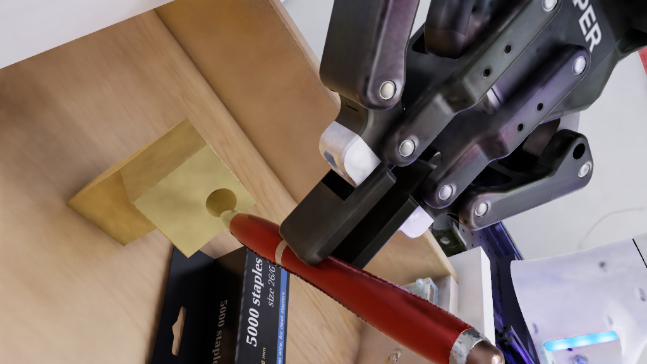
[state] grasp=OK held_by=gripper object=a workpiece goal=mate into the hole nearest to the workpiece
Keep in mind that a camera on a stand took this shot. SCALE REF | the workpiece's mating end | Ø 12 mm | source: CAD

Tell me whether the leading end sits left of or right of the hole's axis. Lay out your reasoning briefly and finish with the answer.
Leading end at (224, 215), hole at (221, 202)
Gap along the axis ≈ 8.9 mm
Pushed straight in, it lands at (218, 206)
Its miss has a component of 3.2 px left
Scale that way ≈ 2.32 px/mm
Offset = 3.2 / 2.32 = 1.4 mm
=> Left
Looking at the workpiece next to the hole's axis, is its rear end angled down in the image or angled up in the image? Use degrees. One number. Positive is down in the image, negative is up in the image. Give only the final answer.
-10
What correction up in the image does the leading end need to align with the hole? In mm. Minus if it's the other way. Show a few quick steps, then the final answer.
Leading end at (224, 215), hole at (221, 202)
Gap along the axis ≈ 8.9 mm
Pushed straight in, it lands at (218, 206)
Its miss has a component of 3.2 px down in the image
Scale that way ≈ 2.07 px/mm
Offset = 3.2 / 2.07 = 1.5 mm
=> 1.5
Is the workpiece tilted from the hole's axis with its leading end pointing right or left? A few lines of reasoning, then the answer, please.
Leading end at (224, 215)
50 mm back along its center line: (286, 250)
If it were straight, that would be at (265, 279)
The difference has a component of 23.7 px right
At about 2.87 px/mm, that's 23.7 / 2.87 = 8.3 mm
Its rear end leans asin(8.3 / 50) = 10° that way, so its leading end points left
=> Left
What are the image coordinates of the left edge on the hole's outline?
(205, 206)
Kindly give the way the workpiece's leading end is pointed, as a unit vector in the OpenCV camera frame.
[-0.57, -0.18, 0.80]
